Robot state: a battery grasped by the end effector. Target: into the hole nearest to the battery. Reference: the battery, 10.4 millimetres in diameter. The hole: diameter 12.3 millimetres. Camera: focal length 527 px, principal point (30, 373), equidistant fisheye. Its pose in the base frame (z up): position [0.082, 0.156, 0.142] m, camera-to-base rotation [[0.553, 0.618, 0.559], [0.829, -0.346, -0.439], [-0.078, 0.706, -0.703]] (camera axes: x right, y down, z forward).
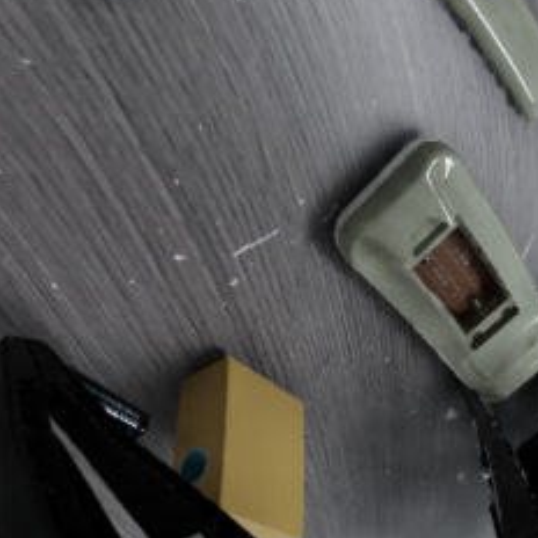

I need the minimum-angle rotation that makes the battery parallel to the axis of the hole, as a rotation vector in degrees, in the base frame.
[1, -1, 7]

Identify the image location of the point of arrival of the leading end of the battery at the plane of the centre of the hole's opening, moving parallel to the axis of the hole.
(200, 454)

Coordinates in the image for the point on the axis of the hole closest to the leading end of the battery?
(131, 439)

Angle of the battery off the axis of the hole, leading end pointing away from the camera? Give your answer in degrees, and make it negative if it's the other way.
6

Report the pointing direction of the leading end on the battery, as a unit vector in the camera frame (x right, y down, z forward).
[0.80, 0.45, 0.40]

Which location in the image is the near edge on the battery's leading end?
(148, 429)

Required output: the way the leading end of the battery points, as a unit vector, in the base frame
[0.94, 0.34, -0.03]

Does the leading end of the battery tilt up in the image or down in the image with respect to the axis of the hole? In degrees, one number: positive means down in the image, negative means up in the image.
4

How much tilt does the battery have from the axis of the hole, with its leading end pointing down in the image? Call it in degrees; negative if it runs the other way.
4

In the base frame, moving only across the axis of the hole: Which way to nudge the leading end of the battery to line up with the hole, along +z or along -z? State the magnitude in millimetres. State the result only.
2.9 mm +z

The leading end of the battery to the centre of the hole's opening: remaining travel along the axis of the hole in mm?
26.7 mm

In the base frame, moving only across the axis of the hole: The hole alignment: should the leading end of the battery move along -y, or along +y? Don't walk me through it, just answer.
-y

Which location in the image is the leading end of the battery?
(139, 425)

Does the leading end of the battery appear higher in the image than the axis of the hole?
Yes

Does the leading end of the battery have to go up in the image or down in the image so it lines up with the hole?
Down

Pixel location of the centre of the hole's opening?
(193, 467)

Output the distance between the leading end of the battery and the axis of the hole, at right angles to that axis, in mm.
5.0
